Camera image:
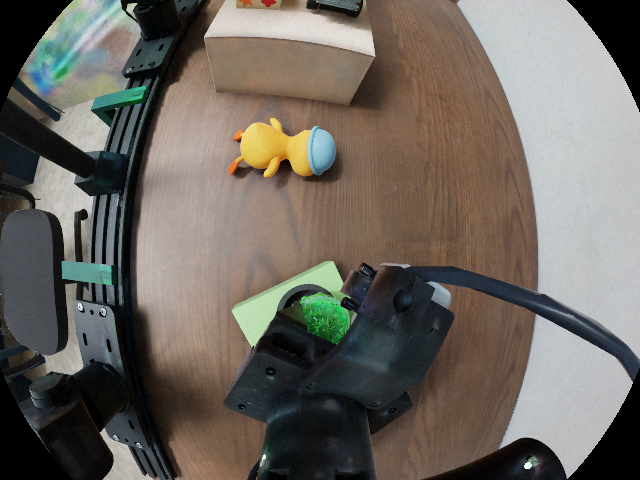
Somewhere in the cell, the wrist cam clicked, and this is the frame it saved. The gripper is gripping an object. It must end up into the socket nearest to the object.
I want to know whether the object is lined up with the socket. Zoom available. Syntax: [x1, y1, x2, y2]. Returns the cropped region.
[240, 250, 360, 370]
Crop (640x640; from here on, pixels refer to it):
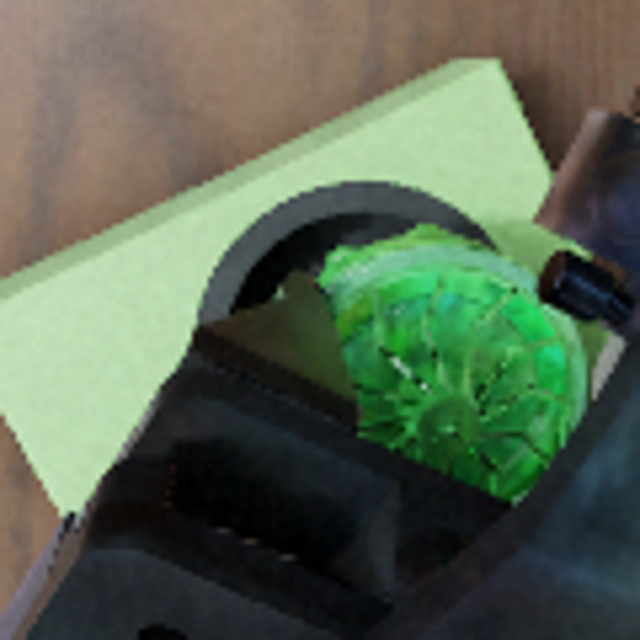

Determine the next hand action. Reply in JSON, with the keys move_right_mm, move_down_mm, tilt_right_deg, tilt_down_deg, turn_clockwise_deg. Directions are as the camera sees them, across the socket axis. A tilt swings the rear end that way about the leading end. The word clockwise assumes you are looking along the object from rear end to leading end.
{"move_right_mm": -6.6, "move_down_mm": 1.6, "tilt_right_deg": 3, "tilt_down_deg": -5, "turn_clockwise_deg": 0}
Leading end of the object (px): (415, 357)
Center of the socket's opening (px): (363, 347)
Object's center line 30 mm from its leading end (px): (444, 418)
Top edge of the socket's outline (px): (362, 211)
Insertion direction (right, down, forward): [-0.21, 0.08, 0.97]
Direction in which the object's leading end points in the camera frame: [-0.16, 0.00, 0.99]
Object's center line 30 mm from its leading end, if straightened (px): (455, 403)
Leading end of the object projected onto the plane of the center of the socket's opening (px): (397, 337)
